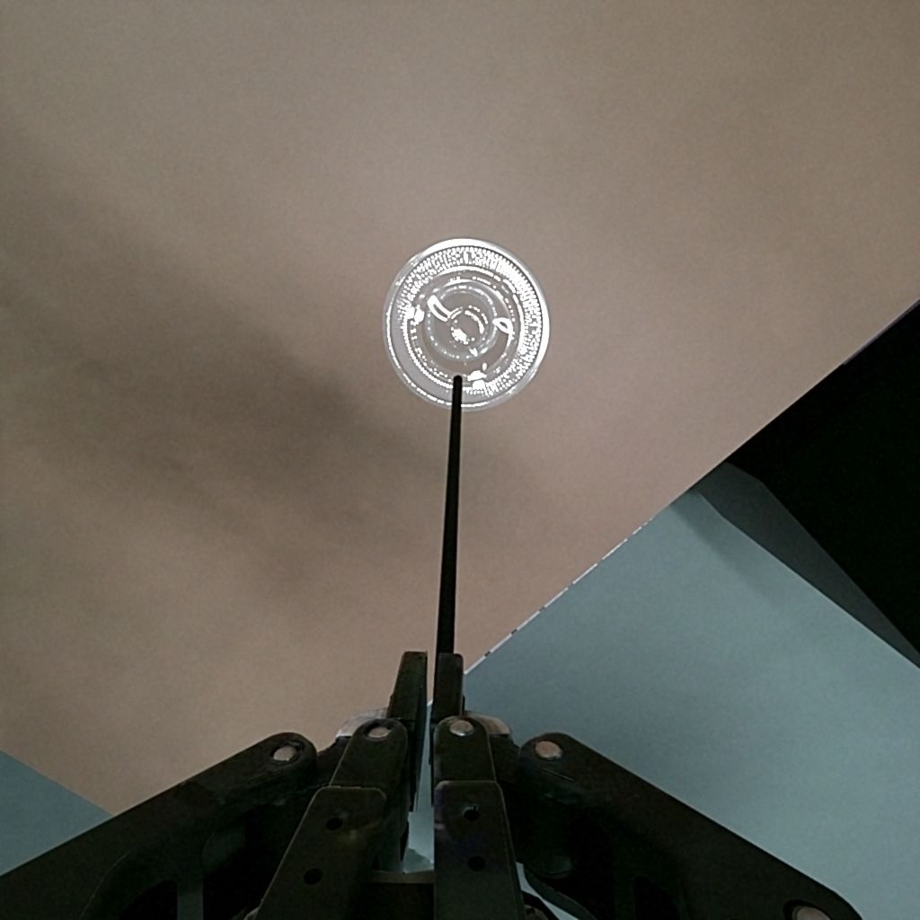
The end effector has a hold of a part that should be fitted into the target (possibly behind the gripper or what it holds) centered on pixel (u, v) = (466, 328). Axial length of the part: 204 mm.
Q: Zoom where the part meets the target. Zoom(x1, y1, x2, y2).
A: zoom(250, 210, 680, 640)
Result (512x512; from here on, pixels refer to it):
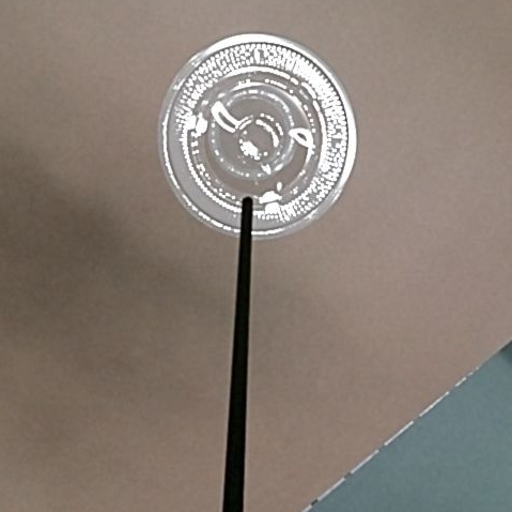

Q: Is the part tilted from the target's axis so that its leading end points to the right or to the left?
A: Right

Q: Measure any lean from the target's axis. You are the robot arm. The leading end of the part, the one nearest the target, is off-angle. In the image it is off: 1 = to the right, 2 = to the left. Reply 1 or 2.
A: 1

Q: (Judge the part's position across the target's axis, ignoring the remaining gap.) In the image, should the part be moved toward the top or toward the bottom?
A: Top

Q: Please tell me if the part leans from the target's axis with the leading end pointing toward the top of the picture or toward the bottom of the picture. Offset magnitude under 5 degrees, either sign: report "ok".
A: Up
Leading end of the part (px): (247, 201)
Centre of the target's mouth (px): (257, 141)
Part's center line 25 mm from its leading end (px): (246, 228)
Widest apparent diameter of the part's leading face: 12 px
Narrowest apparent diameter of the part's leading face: 10 px
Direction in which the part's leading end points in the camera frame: [0.02, -0.63, 0.78]
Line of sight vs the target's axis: 2.4 degrees

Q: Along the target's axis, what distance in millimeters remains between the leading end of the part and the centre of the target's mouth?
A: Can't tell exactly from nearly end-on: about 0 to 18 mm. A look from the side would settle it.
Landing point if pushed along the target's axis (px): (247, 198)
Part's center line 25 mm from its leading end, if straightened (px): (247, 209)
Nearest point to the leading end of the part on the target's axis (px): (258, 142)
